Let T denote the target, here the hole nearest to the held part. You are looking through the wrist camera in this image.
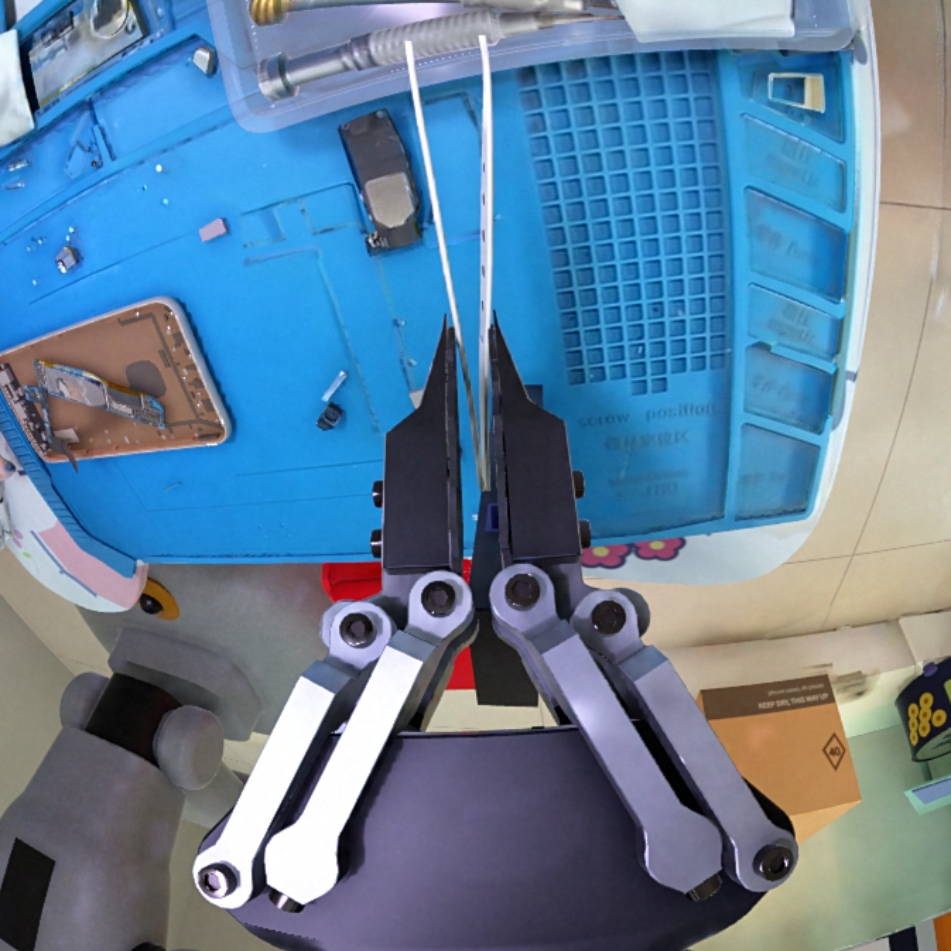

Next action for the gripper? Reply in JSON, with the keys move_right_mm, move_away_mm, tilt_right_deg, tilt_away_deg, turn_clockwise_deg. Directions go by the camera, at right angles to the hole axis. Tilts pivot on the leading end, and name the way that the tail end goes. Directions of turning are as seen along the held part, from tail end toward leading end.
{"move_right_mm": 3.6, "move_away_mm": -1.5, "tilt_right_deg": 0, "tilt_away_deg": -1, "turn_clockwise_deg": 12}

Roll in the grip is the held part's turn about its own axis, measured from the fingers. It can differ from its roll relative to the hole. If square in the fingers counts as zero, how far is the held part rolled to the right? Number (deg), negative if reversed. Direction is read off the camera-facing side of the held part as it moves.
6

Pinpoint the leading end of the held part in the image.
(483, 482)

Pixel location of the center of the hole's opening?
(499, 517)

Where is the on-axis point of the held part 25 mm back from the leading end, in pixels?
(477, 403)

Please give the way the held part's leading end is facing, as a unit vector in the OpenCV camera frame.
[0.07, 0.83, 0.56]

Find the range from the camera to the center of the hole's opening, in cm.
15.6 cm

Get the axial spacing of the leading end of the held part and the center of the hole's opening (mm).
11.7 mm

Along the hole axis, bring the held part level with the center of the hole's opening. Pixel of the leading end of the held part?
(486, 514)
